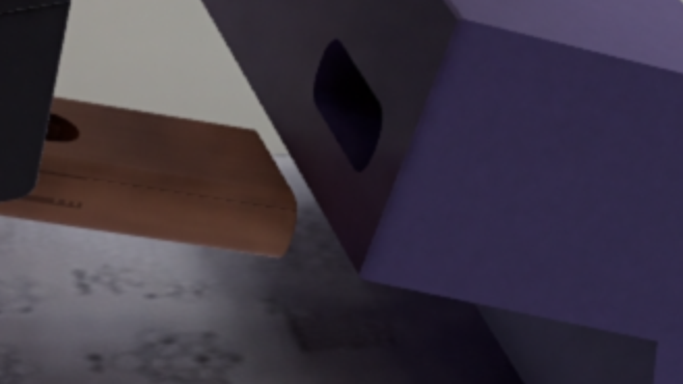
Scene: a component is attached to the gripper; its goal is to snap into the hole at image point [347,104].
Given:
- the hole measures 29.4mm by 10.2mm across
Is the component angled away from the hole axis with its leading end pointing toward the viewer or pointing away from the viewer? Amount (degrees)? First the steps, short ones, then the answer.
Leading end at (266, 192)
20 mm back along its center line: (132, 171)
If it were straight, that would be at (134, 163)
The difference has a component of 0.2 px away from the viewer
At about 2.28 px/mm, that's 0.2 / 2.28 = 0.1 mm
Its tail end leans asin(0.1 / 20) = 0° that way
=> 0°
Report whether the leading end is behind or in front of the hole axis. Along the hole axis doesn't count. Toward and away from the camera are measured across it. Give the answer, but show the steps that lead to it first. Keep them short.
Leading end at (266, 192), hole at (347, 104)
Gap along the axis ≈ 1.5 mm
Pushed straight in, it lands at (275, 194)
Its miss has a component of 49.4 px away from the viewer
Scale that way ≈ 2.58 px/mm
Offset = 49.4 / 2.58 = 19.1 mm
=> behind
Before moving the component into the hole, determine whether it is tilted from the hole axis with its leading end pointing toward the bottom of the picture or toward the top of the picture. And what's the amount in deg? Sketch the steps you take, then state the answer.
Leading end at (266, 192)
20 mm back along its center line: (132, 171)
If it were straight, that would be at (134, 163)
The difference has a component of 7.8 px toward the bottom of the picture
At about 7.16 px/mm, that's 7.8 / 7.16 = 1.1 mm
Its tail end leans asin(1.1 / 20) = 3° that way, so its leading end points toward the top of the picture
=> up, 3°
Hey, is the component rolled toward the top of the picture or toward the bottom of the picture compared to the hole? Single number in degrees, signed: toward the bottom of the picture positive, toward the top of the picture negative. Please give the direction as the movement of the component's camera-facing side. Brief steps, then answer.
Across its leading end, its midline runs from (256, 222) to (275, 162)
Matched to the hole, that would run from (256, 222) to (275, 162)
So it's rolled about 0°
=> 0
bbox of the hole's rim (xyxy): [313, 38, 382, 172]
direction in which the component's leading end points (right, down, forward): [0.89, 0.16, 0.44]
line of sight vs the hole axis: 69°
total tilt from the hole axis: 3°
